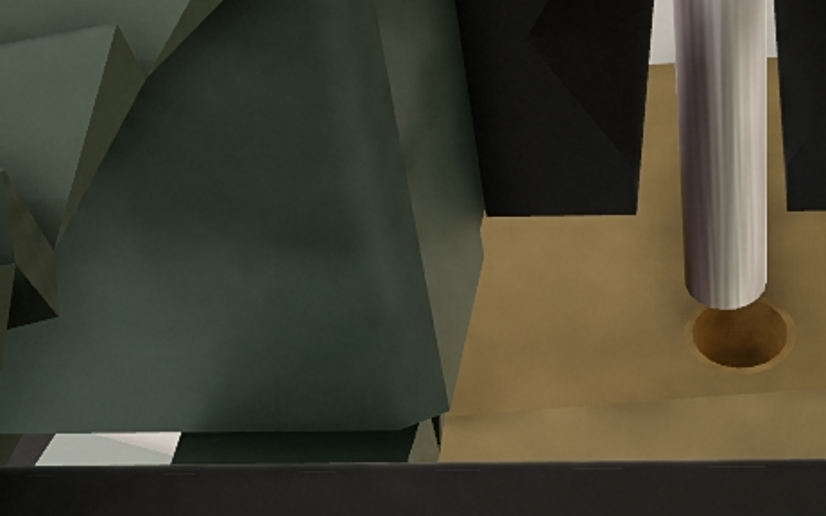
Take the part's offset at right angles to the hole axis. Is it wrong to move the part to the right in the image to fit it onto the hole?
No

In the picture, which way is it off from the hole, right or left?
left

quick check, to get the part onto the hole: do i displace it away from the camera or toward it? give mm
toward the camera, 3.6 mm

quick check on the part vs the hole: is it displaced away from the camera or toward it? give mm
away from the camera, 3.6 mm
